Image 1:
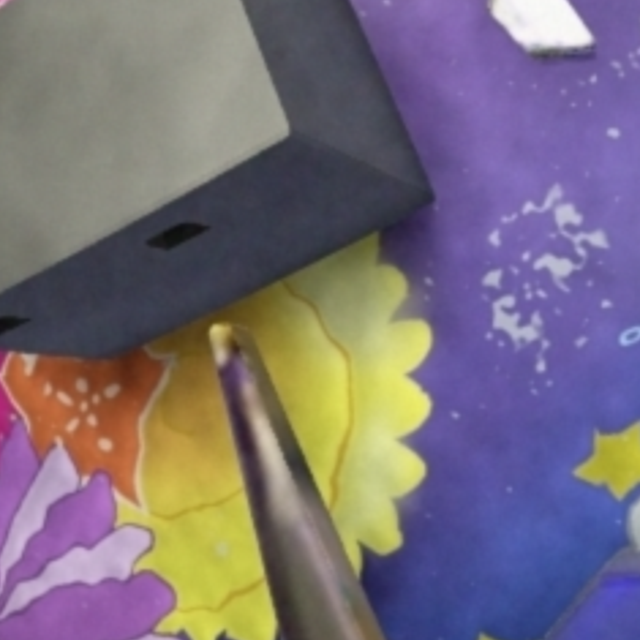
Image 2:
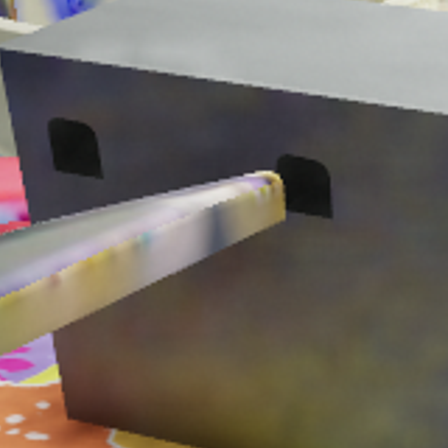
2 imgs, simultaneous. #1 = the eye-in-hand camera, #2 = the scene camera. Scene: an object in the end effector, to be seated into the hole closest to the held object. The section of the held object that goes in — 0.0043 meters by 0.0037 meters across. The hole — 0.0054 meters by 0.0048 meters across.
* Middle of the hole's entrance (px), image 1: (175, 235)
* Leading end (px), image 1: (224, 324)
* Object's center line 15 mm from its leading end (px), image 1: (277, 478)
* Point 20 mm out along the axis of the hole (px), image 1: (238, 433)
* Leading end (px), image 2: (274, 192)
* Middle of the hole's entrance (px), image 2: (303, 185)
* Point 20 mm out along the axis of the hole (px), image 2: (179, 261)
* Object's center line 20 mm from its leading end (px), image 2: (155, 235)
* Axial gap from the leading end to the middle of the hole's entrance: 11.0 mm
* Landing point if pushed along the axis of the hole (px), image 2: (339, 153)
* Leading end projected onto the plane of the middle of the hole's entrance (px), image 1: (189, 214)

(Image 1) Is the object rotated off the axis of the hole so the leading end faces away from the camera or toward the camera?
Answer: Away

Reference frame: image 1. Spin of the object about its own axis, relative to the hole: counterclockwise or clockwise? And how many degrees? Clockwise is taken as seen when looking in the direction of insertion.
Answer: 2.2° counterclockwise

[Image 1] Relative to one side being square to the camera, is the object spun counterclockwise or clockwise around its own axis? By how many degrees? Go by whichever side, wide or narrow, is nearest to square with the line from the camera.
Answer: 30.2° counterclockwise

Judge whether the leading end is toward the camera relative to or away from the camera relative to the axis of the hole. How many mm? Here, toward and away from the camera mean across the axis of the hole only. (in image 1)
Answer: 4.6 mm toward

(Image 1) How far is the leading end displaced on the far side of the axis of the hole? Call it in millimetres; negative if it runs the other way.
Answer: -4.6

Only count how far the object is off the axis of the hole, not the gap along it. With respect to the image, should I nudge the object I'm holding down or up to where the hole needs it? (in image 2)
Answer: down
